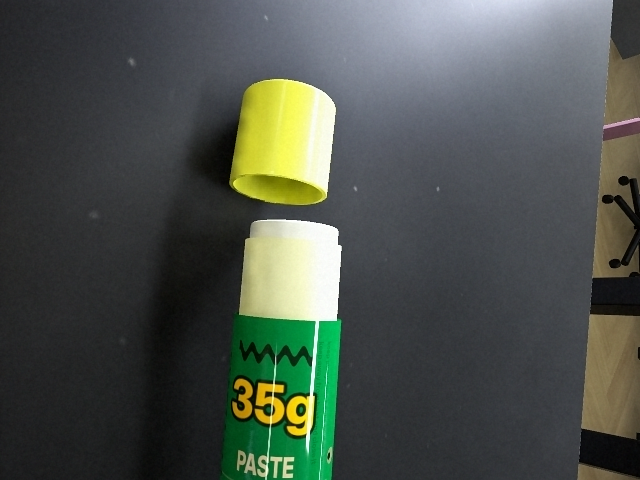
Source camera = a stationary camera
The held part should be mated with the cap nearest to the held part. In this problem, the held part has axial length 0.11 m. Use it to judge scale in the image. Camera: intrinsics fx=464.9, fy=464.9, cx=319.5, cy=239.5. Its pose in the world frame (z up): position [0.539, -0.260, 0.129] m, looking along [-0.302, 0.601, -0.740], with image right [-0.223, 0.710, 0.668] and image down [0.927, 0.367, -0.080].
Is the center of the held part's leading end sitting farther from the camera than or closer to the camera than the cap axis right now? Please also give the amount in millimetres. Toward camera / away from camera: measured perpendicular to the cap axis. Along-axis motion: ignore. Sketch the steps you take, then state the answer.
Leading end at [294, 226], cap at [278, 190]
Gap along the axis ≈ 12.8 mm
Pushed straight in, it lands at [300, 183]
Its miss has a component of 10.4 px closer to the camera
Scale that way ≈ 1.0 px/mm
Offset = 10.4 / 1.0 = 10.4 mm
Final answer: 10.4 mm closer

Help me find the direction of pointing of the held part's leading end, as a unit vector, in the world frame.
[-0.97, -0.25, 0.04]

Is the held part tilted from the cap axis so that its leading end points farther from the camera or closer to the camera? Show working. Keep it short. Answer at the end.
If it were straight, the held part would be seen about 77° from end-on
It's seen about 82° from end-on
Its back end leans 82 - 77 = 5° farther from the camera, so its leading end points closer to the camera
Final answer: closer

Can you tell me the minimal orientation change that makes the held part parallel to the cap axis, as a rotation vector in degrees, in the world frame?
[0, -2, -5]

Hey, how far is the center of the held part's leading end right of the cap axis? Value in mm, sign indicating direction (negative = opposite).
6.2

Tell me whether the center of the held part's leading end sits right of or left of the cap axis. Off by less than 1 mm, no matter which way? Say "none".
right

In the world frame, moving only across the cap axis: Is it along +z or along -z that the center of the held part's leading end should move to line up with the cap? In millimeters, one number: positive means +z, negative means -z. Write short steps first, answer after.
Move right ≈ -6.2 mm, along [-0.13, 0.80, 0.59]
Move farther from the camera ≈ 10.3 mm, along [-0.10, 0.58, -0.81]
z: -6.2 × 0.59 + 10.3 × -0.81 = -12.0 mm
Final answer: -12.0

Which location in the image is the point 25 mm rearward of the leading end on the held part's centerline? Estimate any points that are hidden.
[288, 315]

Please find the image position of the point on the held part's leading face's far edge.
[293, 231]

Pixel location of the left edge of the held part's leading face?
[250, 222]

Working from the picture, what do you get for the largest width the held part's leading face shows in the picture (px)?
88

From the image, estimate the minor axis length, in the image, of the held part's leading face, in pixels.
12

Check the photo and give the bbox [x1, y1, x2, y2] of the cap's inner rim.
[233, 175, 322, 204]

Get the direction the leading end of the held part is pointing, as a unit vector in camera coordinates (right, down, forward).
[0.07, -0.99, 0.11]

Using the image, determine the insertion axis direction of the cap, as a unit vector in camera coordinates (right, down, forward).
[0.11, -0.97, 0.20]

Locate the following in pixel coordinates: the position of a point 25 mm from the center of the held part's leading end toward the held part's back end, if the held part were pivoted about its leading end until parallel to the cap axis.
[283, 315]
